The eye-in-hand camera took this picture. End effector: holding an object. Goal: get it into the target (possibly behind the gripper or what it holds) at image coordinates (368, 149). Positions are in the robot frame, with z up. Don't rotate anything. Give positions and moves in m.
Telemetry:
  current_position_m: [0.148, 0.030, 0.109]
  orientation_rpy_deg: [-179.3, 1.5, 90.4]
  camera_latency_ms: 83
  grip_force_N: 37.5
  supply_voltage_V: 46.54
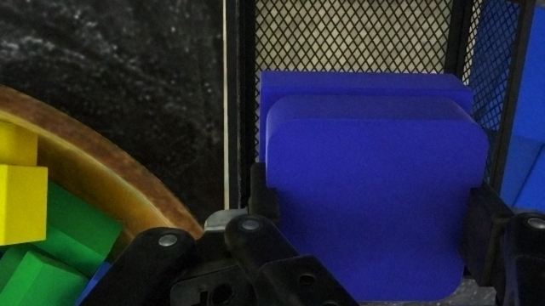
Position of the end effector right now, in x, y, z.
[0.148, 0.030, 0.109]
